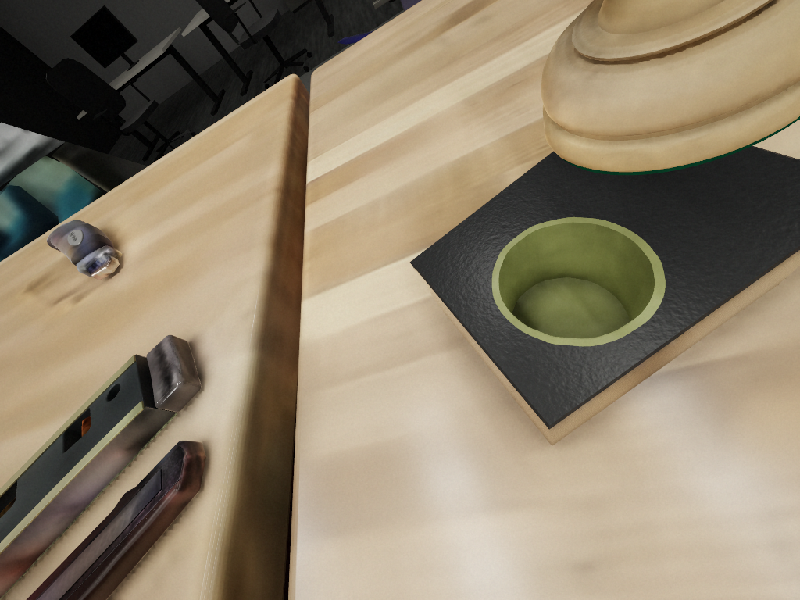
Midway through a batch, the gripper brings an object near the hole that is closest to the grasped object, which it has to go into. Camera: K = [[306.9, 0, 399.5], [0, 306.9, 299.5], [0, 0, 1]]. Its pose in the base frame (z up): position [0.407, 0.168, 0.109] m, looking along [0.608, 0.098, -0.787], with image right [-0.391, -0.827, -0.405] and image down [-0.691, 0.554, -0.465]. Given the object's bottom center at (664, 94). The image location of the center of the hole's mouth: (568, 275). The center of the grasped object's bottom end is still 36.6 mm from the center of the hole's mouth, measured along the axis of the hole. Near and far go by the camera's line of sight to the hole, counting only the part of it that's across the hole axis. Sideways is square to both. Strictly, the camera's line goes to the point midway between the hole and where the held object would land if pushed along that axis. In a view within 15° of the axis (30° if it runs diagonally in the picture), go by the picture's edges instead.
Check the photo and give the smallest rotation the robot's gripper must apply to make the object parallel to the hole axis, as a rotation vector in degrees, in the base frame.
[6, -5, 0]
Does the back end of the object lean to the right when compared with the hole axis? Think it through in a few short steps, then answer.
Bottom at (664, 94)
10 mm back along its center line: (673, 12)
If it were straight, that would be at (688, 6)
The difference has a component of 15.8 px to the left
At about 11.98 px/mm, that's 15.8 / 11.98 = 1.3 mm
Its back end leans asin(1.3 / 10) = 7° that way, so its bottom points to the right
Answer: No
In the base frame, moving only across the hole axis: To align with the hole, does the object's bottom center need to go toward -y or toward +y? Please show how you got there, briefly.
Move to the right ≈ -9.7 mm, along [-0.74, -0.67, 0.00]
Move further from the camera ≈ -7.9 mm, along [0.67, -0.74, 0.00]
y: -9.7 × -0.67 + -7.9 × -0.74 = 12.3 mm
Answer: +y
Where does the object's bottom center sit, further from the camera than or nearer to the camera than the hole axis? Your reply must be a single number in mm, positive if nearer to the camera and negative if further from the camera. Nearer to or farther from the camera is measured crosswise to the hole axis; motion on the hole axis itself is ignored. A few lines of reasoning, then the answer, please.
Bottom at (664, 94), hole at (568, 275)
Gap along the axis ≈ 36.6 mm
Pushed straight in, it lands at (621, 250)
Its miss has a component of 28.2 px further from the camera
Scale that way ≈ 3.58 px/mm
Offset = 28.2 / 3.58 = 7.9 mm
Answer: -7.9
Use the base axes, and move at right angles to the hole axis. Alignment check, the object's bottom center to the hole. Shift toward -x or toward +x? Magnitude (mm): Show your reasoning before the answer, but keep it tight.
Move to the right ≈ -9.7 mm, along [-0.74, -0.67, 0.00]
Move further from the camera ≈ -7.9 mm, along [0.67, -0.74, 0.00]
x: -9.7 × -0.74 + -7.9 × 0.67 = 1.9 mm
Answer: 1.9 mm +x
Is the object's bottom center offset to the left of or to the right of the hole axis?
Right
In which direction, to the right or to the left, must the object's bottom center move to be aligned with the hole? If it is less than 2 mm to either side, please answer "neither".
Left
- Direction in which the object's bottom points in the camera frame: [0.52, 0.46, 0.72]
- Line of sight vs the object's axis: 55°
